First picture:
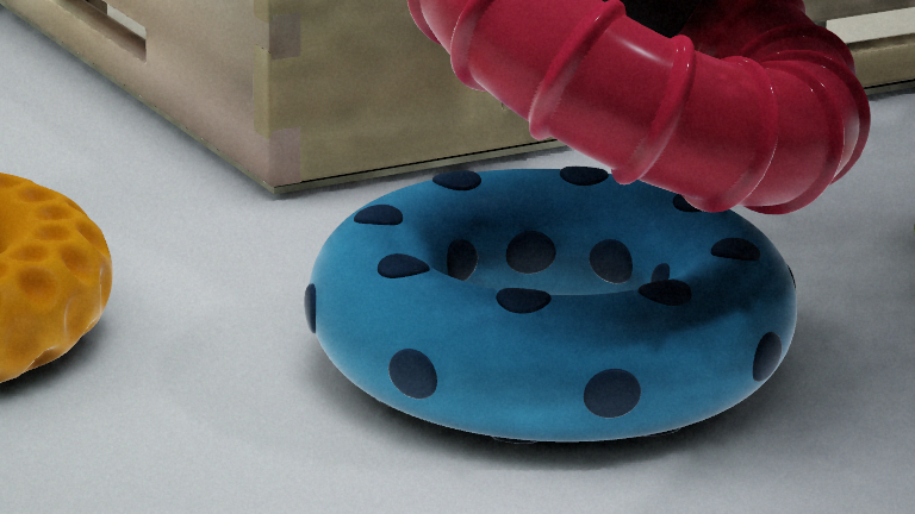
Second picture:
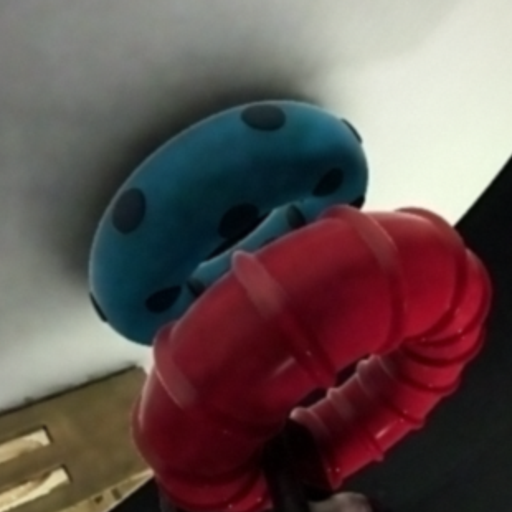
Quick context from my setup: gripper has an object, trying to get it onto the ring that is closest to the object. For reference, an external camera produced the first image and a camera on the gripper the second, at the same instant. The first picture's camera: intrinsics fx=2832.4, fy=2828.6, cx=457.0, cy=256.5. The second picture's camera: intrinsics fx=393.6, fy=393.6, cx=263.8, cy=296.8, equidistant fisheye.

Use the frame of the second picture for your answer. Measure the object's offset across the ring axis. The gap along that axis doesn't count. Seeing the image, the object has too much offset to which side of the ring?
The left

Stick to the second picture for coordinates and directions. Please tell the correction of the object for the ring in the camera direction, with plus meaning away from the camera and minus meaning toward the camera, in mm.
+8 mm

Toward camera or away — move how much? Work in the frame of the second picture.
8 mm away from the camera.

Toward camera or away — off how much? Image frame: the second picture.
8 mm toward the camera.

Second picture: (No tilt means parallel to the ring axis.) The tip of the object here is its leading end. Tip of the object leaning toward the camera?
No
